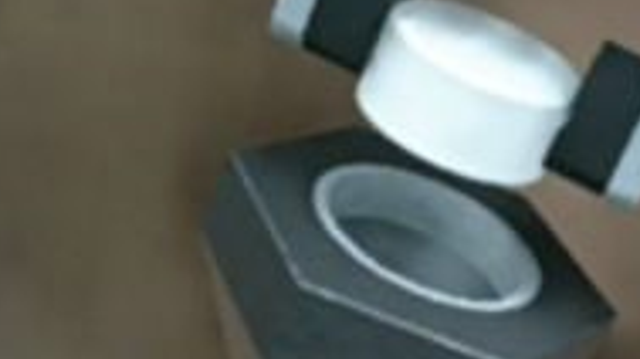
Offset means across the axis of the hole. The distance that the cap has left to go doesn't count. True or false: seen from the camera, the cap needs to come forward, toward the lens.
False

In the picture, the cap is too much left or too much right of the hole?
Too much left

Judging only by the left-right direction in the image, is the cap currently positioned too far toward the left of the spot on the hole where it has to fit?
Yes
